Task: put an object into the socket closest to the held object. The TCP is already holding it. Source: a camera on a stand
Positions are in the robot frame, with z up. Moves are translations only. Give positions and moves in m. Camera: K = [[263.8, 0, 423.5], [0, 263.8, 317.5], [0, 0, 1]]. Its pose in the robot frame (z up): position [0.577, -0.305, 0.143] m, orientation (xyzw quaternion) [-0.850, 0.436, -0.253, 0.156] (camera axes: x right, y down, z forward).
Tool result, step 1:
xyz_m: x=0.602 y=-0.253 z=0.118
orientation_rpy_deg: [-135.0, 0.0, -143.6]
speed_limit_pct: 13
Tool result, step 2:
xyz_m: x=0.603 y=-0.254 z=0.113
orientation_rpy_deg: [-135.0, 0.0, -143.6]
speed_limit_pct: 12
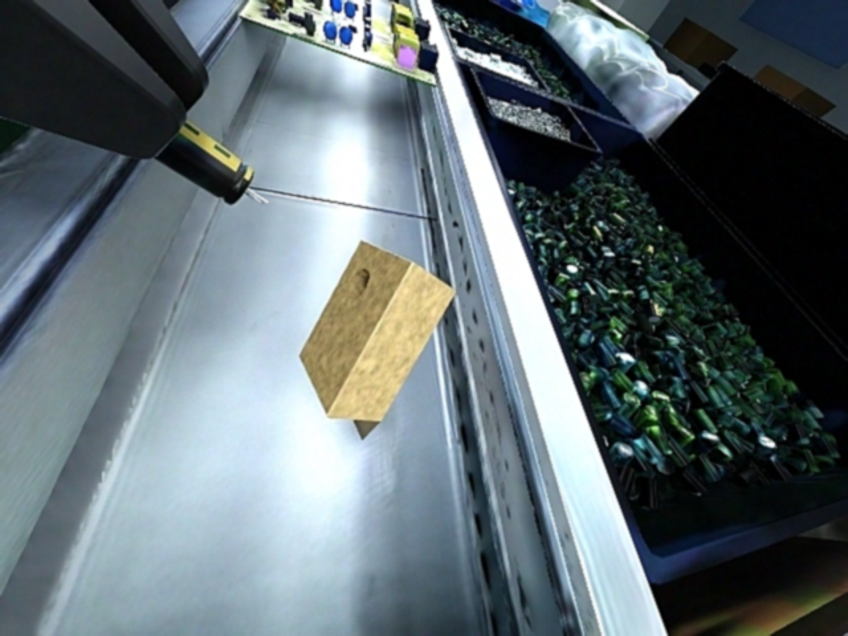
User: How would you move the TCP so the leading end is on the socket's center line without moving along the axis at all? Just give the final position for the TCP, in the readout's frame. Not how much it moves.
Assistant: x=0.600 y=-0.251 z=0.106
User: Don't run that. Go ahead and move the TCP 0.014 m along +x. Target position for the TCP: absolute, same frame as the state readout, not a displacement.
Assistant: x=0.617 y=-0.254 z=0.113
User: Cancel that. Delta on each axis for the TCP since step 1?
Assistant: x=0.001 y=-0.001 z=-0.005
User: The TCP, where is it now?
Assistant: x=0.603 y=-0.254 z=0.113
